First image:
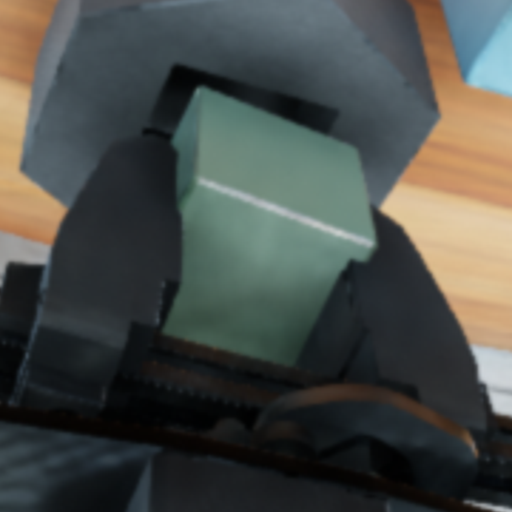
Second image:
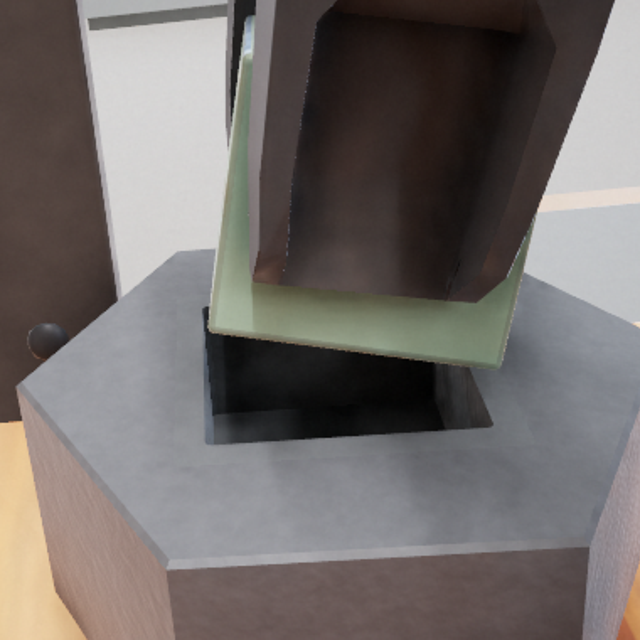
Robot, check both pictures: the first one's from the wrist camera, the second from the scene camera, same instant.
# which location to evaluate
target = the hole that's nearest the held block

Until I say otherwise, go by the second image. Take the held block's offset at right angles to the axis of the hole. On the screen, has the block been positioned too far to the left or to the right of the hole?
It has been positioned too far to the right.

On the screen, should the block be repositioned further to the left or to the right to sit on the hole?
It should be repositioned further to the left.

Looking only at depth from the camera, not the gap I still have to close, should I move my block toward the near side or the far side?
Toward the far side.

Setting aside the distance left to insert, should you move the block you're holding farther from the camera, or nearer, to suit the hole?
Farther

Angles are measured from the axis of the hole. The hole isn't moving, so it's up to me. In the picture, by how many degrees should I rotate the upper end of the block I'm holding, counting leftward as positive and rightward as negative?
11°

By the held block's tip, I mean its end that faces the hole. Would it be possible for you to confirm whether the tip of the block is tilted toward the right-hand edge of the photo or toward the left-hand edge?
It is tilted toward the left-hand edge.

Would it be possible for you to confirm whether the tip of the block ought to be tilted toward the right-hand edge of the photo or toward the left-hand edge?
It ought to be tilted toward the right-hand edge.

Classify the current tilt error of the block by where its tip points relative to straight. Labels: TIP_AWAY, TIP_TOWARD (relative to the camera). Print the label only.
TIP_TOWARD

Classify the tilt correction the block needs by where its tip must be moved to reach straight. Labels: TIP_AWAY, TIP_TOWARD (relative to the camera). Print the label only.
TIP_AWAY

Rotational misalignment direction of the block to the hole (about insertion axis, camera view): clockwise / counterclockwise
clockwise

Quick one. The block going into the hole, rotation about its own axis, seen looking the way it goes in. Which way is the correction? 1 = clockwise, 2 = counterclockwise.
2
